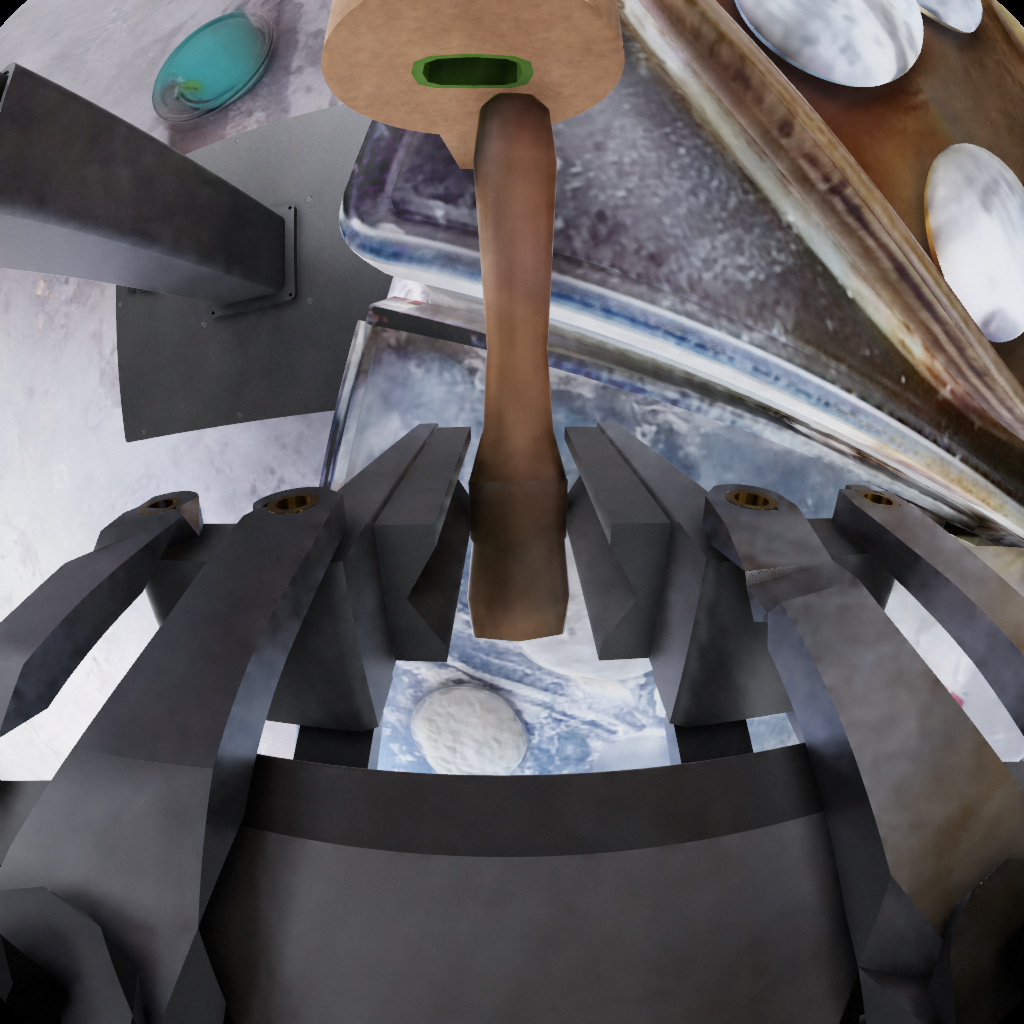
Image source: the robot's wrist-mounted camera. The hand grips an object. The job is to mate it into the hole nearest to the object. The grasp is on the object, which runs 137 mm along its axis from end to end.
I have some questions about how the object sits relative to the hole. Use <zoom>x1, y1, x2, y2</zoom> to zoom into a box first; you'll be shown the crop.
<zoom>380, 20, 760, 400</zoom>
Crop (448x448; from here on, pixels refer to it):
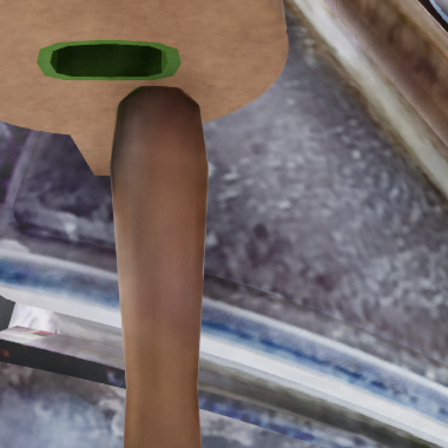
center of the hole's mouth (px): (109, 61)
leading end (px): (158, 89)
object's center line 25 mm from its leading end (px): (159, 179)
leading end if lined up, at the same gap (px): (108, 92)
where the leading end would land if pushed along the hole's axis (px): (158, 58)
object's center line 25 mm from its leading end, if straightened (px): (159, 184)

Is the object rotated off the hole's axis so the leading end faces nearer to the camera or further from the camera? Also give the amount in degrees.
5° further

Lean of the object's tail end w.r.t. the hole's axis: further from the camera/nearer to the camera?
nearer

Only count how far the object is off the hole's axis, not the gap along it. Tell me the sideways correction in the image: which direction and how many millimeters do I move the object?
Left, 10.6 mm
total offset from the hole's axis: 10.7 mm
